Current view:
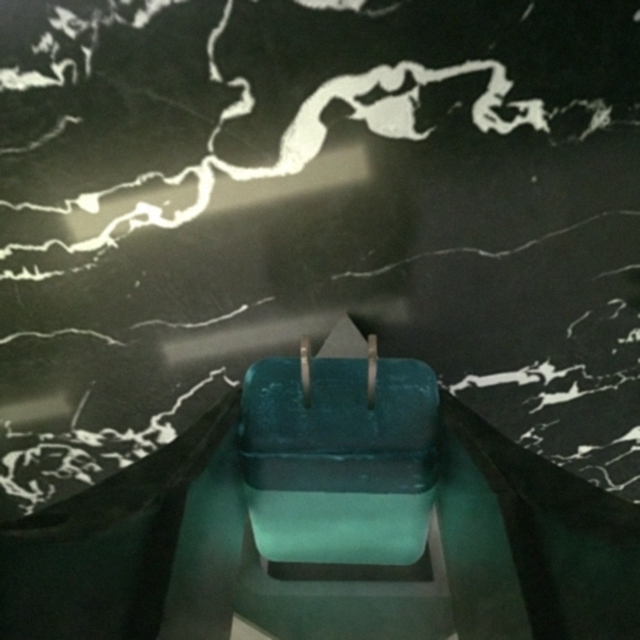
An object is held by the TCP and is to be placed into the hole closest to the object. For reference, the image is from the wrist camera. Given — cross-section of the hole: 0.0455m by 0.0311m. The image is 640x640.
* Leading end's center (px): [340, 520]
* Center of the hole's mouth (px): [353, 523]
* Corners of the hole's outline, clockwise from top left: [267, 473], [435, 474], [453, 581], [257, 580]
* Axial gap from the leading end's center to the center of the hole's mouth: 1.5 mm
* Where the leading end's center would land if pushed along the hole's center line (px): [340, 523]
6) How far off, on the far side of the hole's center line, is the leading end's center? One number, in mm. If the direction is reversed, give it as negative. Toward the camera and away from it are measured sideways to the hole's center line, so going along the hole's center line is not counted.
-0.3
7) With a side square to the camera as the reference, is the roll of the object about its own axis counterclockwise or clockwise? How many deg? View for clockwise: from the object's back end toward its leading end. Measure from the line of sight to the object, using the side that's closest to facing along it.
Clockwise, 2°
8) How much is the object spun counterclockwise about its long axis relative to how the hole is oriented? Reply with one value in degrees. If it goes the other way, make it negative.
-2
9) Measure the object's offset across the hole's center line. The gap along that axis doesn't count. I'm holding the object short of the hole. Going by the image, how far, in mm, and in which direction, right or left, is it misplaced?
3.1 mm, left
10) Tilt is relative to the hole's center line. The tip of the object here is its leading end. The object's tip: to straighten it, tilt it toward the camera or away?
Toward, by 3°.
